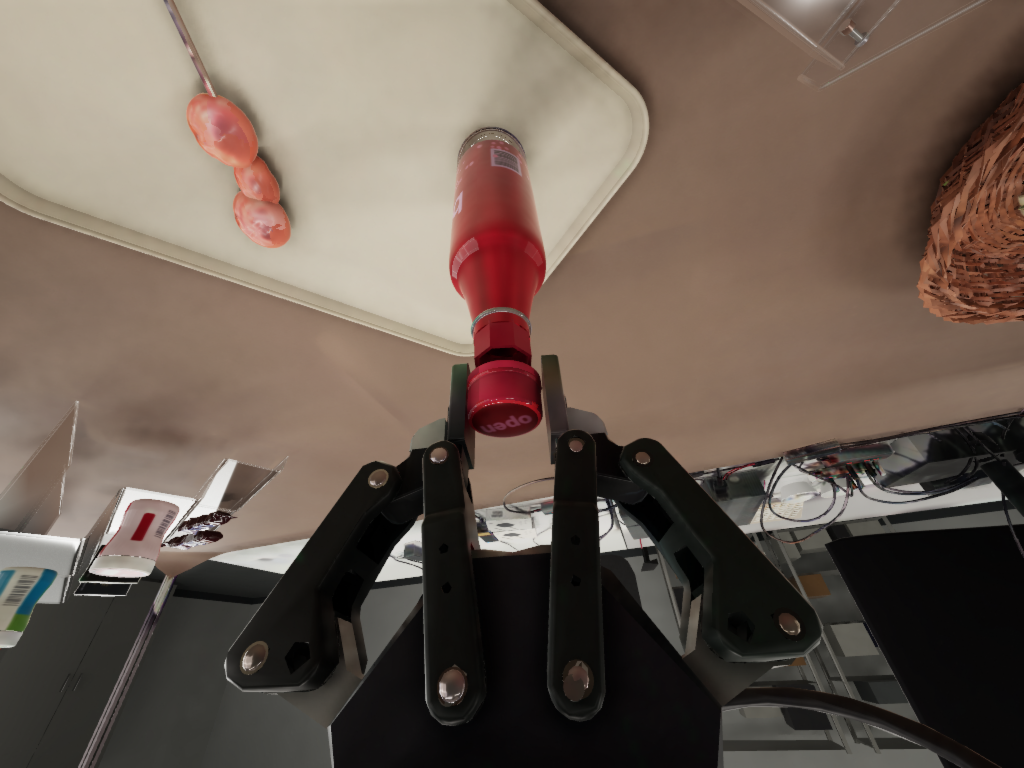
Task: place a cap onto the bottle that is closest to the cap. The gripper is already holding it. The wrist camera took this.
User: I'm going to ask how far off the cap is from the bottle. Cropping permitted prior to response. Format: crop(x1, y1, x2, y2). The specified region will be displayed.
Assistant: crop(420, 330, 570, 480)
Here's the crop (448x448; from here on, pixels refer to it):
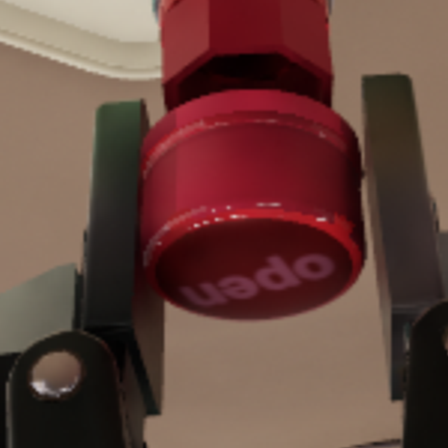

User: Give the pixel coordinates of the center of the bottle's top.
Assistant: (249, 103)

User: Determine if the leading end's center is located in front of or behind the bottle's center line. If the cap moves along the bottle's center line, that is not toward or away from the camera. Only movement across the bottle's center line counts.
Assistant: Behind

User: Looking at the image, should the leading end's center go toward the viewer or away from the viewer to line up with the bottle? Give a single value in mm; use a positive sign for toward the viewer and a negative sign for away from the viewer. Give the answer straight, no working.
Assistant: 3.3

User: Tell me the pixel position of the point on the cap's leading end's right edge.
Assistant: (360, 155)

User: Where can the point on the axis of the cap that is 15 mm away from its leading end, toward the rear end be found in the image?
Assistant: (253, 257)

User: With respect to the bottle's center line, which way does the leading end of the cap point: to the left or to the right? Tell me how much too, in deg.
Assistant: Right, 1°

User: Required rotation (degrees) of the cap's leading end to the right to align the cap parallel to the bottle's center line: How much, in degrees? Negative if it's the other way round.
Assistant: -1

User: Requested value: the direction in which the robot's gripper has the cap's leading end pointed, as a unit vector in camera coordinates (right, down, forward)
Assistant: [-0.04, -0.80, 0.59]

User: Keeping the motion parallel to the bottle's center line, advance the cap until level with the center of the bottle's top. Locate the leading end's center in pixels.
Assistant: (248, 118)

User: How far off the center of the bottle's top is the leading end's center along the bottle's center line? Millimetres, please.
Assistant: 7.1 mm

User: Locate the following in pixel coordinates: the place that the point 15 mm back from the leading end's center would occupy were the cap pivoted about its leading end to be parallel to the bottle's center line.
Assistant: (255, 256)

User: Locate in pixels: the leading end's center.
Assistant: (250, 160)

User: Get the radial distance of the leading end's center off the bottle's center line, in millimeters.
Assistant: 3.3 mm

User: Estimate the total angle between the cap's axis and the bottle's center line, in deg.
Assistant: 1°
